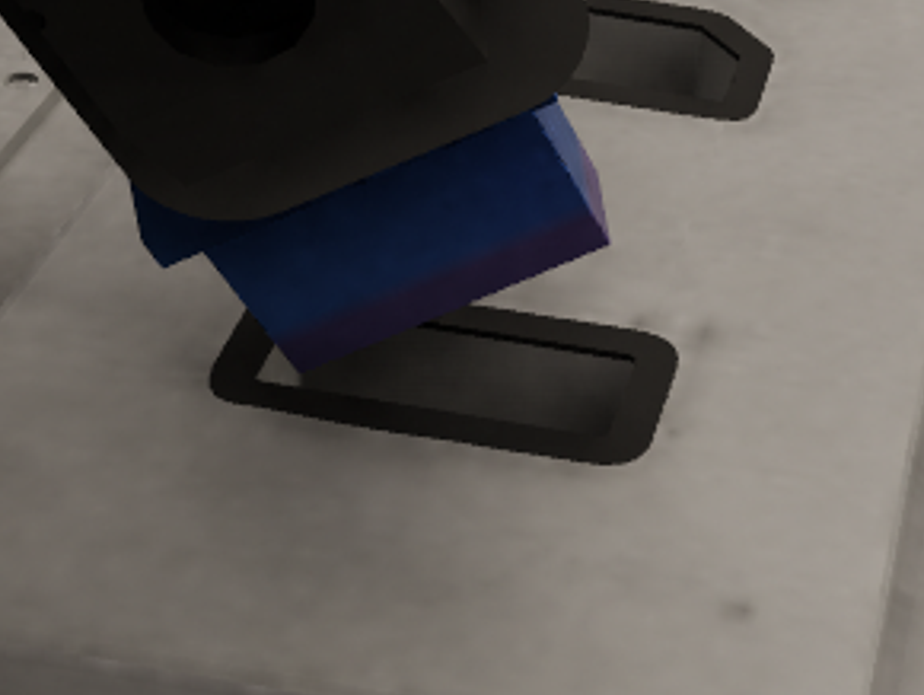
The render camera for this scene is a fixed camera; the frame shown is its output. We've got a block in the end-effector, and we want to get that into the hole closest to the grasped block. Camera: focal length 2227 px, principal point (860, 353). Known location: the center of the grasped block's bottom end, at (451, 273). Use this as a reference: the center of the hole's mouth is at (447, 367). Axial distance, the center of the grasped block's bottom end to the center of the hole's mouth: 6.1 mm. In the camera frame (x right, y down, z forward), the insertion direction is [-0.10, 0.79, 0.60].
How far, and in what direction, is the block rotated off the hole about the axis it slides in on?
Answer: 18.3 degrees counterclockwise

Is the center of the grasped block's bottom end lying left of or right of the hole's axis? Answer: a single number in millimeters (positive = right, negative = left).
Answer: 0

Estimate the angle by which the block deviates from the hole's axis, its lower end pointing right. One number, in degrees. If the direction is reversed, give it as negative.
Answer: +26.4

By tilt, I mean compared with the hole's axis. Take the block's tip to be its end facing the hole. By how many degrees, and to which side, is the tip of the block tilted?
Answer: 26.4° to the right

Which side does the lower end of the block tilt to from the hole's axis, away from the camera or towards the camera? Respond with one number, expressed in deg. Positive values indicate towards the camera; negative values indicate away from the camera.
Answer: -3.8

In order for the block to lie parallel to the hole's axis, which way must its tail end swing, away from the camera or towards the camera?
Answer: Away
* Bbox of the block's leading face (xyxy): [298, 172, 611, 376]
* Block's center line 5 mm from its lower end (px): (406, 206)
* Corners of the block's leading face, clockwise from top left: (298, 299), (598, 172), (611, 245), (299, 376)
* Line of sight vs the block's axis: 55.4 degrees
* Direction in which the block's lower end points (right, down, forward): [0.34, 0.67, 0.66]
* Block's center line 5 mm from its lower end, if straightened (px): (450, 194)
